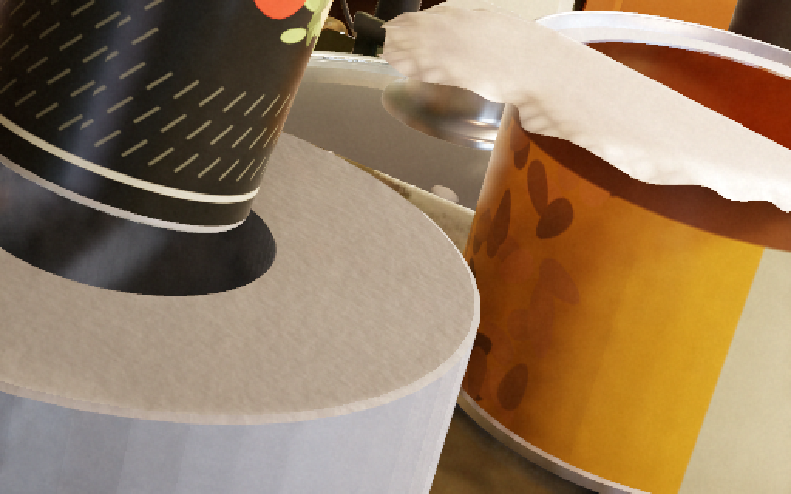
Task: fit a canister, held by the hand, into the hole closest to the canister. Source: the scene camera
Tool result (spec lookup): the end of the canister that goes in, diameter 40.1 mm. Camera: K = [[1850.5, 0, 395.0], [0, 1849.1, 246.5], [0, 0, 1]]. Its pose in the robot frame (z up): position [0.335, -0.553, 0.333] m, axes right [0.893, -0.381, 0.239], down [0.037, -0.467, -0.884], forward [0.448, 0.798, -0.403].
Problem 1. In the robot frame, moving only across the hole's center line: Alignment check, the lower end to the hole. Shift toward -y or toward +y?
-y

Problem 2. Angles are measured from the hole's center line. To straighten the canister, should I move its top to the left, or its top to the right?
Top to the left

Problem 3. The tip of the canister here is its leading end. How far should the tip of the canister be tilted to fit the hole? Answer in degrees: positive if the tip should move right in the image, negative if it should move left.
+9°

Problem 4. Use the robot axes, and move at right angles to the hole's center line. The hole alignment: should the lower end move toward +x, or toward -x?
+x

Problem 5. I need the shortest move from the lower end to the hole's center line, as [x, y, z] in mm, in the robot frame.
[2.9, -2.4, 0.0]

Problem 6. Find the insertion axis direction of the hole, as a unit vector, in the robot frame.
[0.00, 0.00, -1.00]

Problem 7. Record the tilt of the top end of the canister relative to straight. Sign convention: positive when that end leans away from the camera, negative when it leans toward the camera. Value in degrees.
7°

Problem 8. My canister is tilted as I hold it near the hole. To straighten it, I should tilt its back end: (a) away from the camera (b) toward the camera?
b

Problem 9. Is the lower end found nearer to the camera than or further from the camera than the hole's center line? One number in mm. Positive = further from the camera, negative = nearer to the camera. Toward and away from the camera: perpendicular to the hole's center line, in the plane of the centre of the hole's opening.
1

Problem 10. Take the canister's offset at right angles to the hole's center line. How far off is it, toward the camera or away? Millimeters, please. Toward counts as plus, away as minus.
-1 mm
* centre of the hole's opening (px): (122, 218)
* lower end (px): (105, 164)
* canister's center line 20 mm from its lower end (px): (158, 24)
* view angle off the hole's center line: 65°
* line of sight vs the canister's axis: 73°
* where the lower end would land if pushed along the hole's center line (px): (96, 209)
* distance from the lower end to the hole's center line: 4 mm
